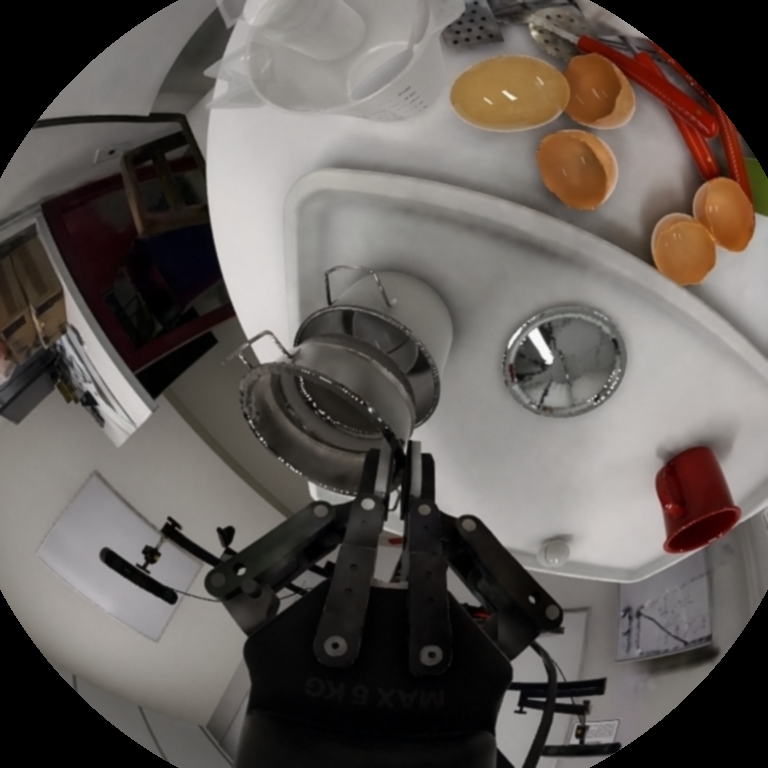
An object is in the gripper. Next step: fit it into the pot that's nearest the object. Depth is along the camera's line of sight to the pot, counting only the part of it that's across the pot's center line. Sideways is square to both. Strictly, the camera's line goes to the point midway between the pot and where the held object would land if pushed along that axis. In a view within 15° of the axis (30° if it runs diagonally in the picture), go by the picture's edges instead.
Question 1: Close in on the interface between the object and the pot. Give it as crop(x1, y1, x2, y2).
crop(250, 240, 490, 480)
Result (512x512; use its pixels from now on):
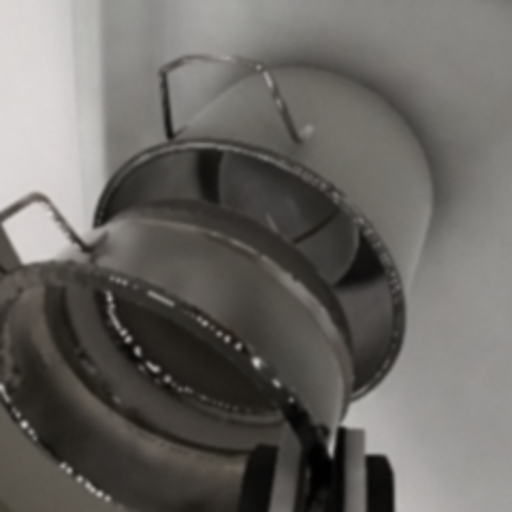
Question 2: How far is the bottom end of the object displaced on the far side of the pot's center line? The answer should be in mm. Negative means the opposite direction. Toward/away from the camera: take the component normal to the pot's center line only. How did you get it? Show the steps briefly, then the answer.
Leading end at (217, 319), pot at (235, 296)
Gap along the axis ≈ 3.5 mm
Pushed straight in, it lands at (222, 311)
Its miss has a component of 20.1 px further from the camera
Scale that way ≈ 2.41 px/mm
Offset = 20.1 / 2.41 = 8.3 mm
Answer: 8.3
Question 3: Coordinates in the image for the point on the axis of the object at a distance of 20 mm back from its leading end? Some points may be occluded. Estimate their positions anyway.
(186, 366)
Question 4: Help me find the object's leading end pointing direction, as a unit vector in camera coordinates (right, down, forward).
[0.34, -0.61, 0.72]
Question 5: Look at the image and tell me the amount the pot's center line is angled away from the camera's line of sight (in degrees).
46
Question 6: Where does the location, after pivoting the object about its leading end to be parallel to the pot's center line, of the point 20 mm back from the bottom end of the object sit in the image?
(187, 366)
